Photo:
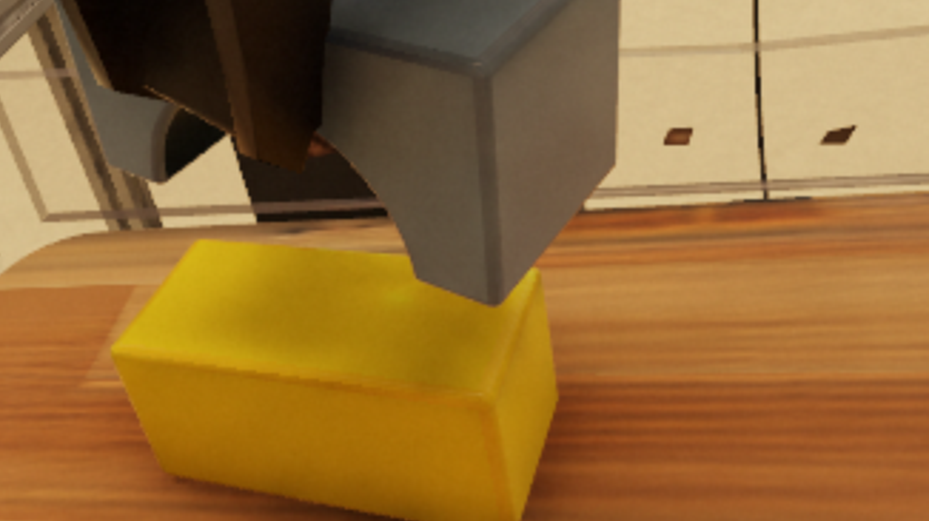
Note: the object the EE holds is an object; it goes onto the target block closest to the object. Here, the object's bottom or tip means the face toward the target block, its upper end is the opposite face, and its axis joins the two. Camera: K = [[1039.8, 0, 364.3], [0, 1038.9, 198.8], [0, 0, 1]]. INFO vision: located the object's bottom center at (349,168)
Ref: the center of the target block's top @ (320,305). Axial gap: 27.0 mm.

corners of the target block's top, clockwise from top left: (194,233), (543,260), (489,402), (101,349)
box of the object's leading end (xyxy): [105, 67, 619, 315]
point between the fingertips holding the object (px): (324,41)
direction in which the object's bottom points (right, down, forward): [0.12, 0.80, 0.59]
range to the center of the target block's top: 15.5 cm
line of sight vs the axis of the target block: 52 deg
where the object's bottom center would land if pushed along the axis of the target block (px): (388,327)
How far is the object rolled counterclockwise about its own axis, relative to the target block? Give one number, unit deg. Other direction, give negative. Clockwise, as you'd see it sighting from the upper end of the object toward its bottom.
-14
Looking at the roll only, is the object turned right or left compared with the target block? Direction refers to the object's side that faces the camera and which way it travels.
left
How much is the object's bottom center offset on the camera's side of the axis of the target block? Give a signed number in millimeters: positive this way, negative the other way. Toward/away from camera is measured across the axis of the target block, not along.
9.0
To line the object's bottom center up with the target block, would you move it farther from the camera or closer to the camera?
farther
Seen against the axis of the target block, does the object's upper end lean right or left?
right
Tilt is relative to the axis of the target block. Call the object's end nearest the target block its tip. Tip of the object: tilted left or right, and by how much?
Left by 4°
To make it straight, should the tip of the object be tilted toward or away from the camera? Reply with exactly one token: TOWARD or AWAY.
TOWARD
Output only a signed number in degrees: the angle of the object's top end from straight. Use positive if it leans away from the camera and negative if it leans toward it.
-4
